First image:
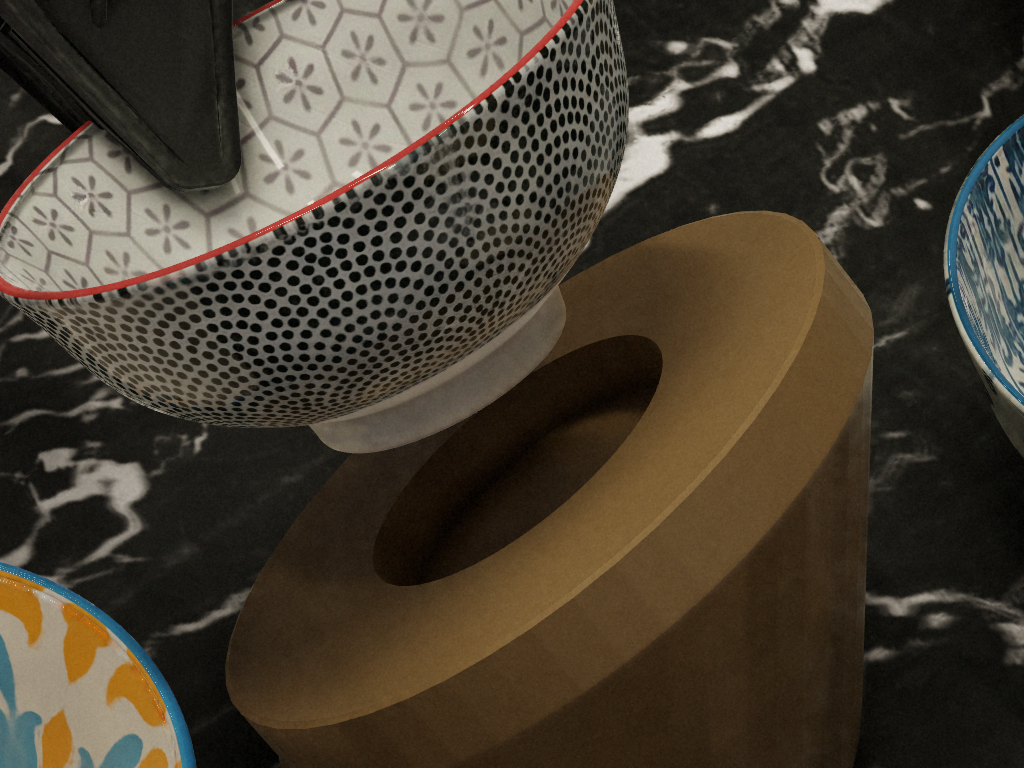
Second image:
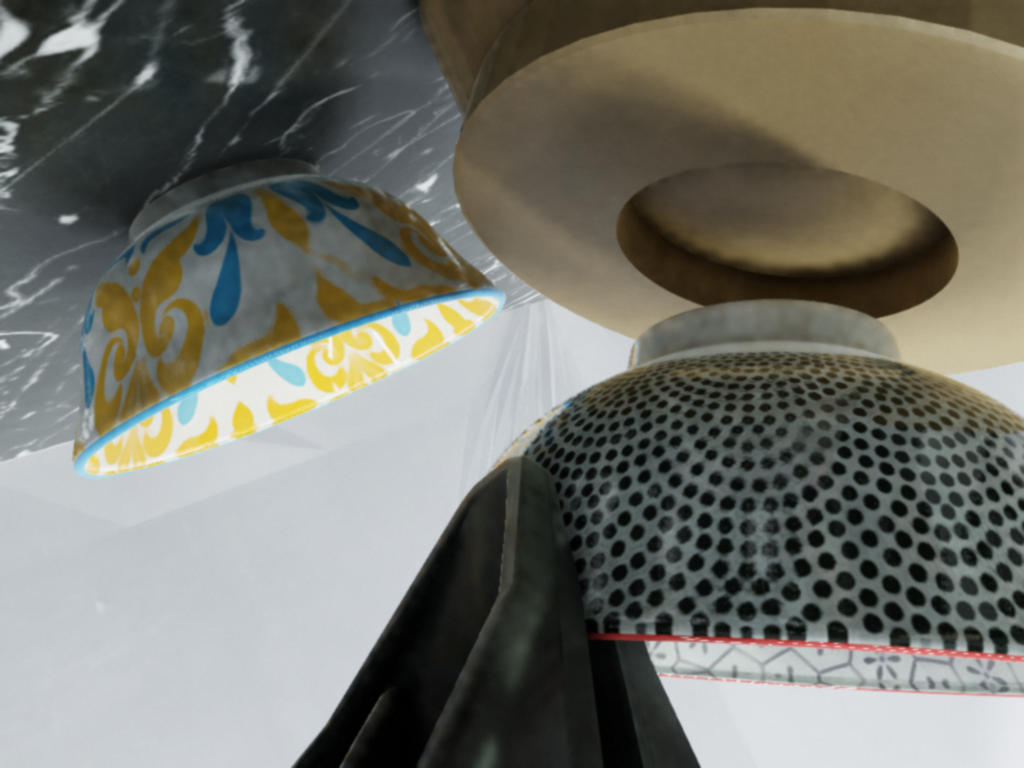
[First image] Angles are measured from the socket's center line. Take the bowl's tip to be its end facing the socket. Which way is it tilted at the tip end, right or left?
left
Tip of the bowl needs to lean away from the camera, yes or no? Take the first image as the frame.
No
